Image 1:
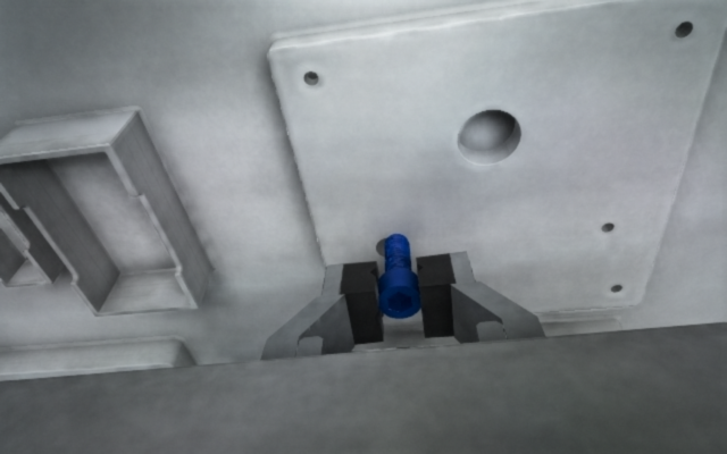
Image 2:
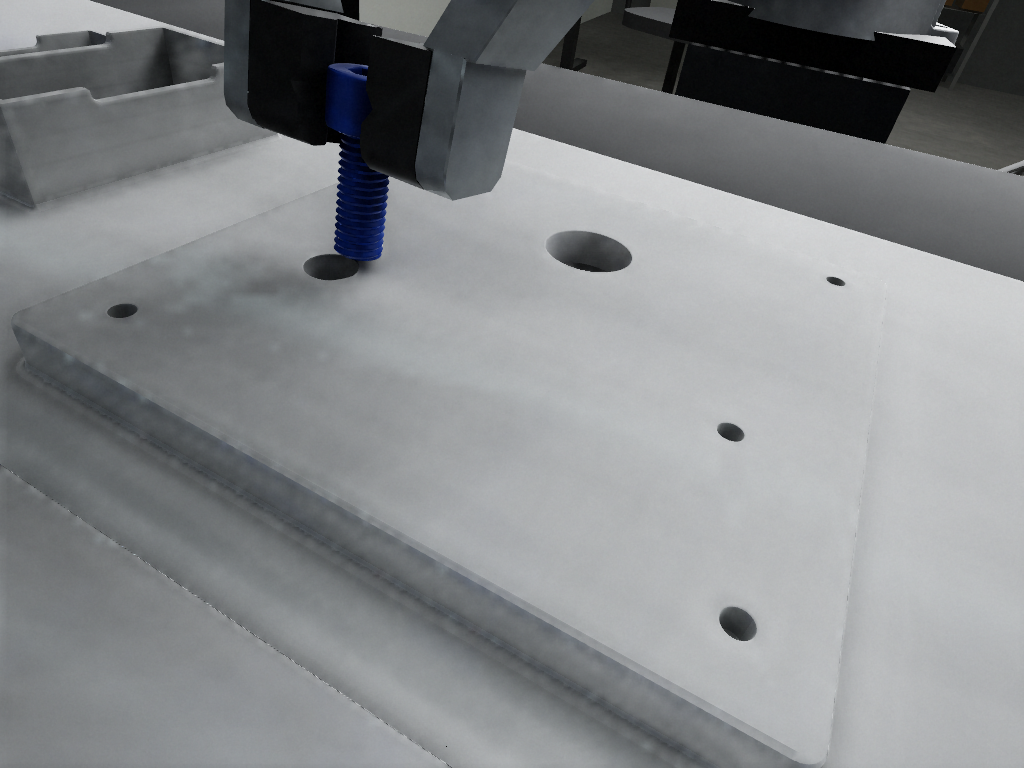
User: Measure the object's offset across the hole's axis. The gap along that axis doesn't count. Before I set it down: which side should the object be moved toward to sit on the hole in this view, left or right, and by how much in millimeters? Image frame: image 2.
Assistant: Left, 4.6 millimeters
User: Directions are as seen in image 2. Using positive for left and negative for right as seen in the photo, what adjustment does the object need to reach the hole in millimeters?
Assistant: +4.6 mm
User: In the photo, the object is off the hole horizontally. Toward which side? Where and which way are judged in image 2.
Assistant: The right side
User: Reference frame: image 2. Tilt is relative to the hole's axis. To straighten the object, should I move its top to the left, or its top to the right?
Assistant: Top to the left
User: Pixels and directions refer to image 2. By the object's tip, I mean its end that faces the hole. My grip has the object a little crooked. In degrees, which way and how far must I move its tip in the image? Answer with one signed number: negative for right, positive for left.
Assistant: -5°
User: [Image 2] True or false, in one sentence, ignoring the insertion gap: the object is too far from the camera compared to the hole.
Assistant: True, it is too far from the camera.
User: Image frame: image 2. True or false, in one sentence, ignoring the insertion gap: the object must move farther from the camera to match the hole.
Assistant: False, it must not move farther from the camera.
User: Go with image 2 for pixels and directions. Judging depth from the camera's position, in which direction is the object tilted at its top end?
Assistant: Away from the camera's position
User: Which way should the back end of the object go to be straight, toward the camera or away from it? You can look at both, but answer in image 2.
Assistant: Toward the camera, by 4°.
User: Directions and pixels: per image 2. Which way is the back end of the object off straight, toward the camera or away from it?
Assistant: Away from the camera, by 4°.
